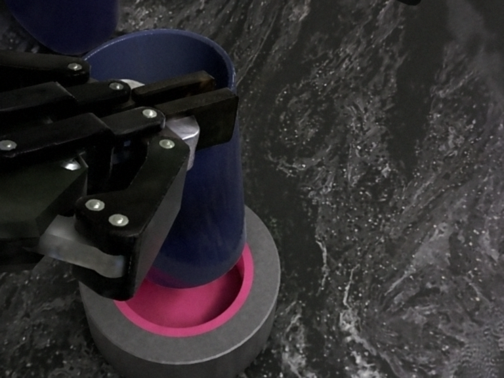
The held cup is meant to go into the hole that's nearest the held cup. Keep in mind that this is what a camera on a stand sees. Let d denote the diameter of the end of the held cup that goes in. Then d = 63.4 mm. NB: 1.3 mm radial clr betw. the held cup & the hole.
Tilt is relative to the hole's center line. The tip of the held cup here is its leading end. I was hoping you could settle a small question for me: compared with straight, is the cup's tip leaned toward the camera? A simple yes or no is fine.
Yes
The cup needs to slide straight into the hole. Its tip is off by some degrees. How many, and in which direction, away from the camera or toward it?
11 degrees, toward the camera.
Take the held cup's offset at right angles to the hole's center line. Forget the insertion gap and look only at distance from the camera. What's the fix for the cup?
Move it toward the camera.
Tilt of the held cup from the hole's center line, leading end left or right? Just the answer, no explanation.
right
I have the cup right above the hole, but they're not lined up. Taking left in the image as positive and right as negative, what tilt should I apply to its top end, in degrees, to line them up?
-9°
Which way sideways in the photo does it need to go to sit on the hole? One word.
left
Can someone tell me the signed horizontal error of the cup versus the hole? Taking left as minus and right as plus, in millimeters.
+5 mm
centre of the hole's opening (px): [180, 268]
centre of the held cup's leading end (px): [188, 242]
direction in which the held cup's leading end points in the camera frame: [0.12, 0.67, 0.73]
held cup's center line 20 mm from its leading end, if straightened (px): [188, 223]
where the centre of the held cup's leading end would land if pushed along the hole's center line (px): [188, 252]
